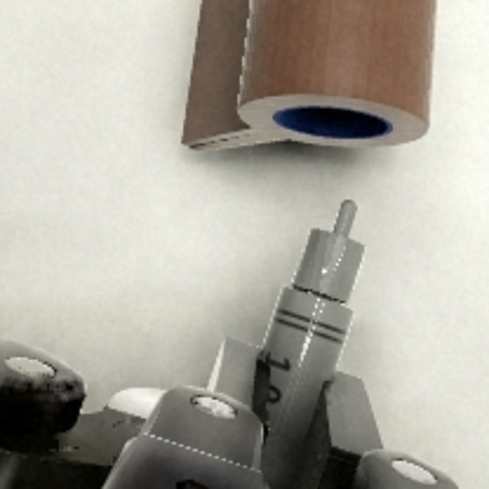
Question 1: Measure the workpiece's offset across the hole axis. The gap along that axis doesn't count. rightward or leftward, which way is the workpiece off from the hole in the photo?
rightward
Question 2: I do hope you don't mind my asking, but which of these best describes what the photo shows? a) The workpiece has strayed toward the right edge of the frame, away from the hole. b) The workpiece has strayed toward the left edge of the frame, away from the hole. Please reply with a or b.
a
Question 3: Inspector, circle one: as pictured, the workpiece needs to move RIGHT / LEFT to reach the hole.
Left
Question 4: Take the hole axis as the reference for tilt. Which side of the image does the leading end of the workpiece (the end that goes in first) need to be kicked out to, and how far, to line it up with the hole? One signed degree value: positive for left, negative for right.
13°
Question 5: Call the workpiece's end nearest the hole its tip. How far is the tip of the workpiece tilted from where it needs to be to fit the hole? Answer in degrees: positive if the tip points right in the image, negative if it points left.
+13°
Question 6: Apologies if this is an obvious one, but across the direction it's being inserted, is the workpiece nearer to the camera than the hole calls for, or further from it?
further
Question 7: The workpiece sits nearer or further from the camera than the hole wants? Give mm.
Further, 2.9 mm.
